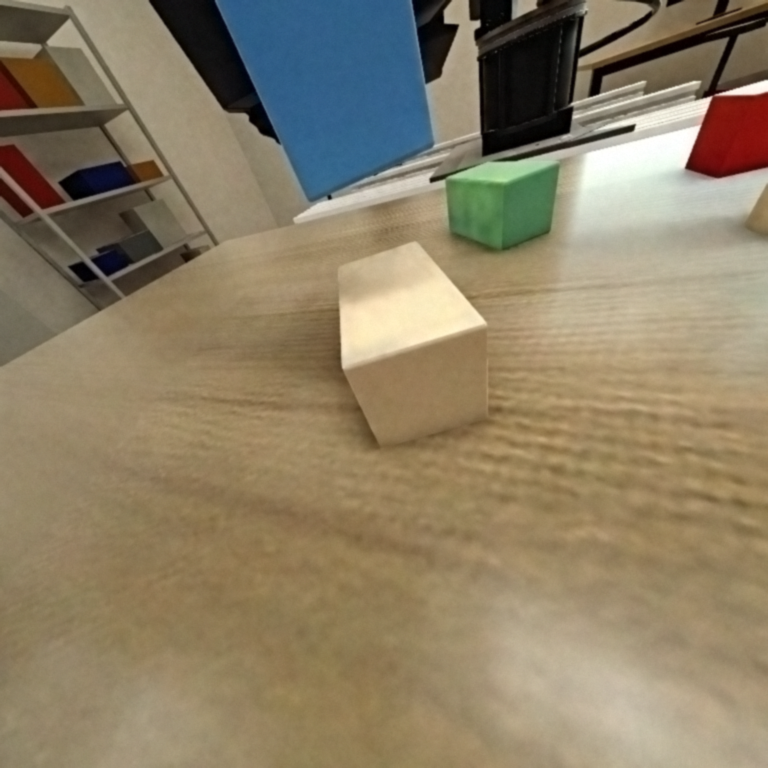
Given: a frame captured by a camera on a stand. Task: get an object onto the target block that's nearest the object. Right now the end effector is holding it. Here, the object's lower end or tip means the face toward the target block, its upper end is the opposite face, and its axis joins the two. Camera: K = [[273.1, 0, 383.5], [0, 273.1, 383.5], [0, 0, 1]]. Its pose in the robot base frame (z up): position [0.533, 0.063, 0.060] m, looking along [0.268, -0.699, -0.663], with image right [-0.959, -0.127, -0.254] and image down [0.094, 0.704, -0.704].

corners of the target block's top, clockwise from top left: [336, 265], [417, 239], [491, 321], [339, 367]
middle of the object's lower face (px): [365, 165]
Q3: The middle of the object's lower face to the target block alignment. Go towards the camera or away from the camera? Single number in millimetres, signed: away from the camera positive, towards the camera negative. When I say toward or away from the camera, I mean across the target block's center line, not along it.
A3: -21.7
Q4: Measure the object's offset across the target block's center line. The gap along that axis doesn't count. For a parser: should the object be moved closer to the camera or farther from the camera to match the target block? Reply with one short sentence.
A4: It should be moved closer to the camera.
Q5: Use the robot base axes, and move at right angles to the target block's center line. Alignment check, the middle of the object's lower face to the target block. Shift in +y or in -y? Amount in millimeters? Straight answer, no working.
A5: +y, 21.5 mm
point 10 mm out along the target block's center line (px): [379, 247]
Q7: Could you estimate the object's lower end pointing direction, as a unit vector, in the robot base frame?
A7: [-0.08, -0.02, -1.00]
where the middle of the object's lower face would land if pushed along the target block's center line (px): [388, 257]
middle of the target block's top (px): [389, 285]
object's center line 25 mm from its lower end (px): [321, 23]
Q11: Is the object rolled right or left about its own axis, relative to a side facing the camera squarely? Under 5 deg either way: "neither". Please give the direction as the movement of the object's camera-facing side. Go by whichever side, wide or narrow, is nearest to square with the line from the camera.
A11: neither
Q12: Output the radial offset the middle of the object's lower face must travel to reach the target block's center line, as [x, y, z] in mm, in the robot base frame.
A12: [-3.0, 21.5, 0.0]
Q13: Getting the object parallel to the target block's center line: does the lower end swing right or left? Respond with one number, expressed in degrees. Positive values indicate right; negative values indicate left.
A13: -4.6
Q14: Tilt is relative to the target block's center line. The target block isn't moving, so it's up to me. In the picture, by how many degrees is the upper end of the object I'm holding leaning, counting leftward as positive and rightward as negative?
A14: 4.6°
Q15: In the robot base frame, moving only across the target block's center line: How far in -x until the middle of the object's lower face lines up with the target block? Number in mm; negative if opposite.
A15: 3.0
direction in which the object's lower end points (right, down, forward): [0.33, 0.68, 0.65]
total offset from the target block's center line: 21.7 mm
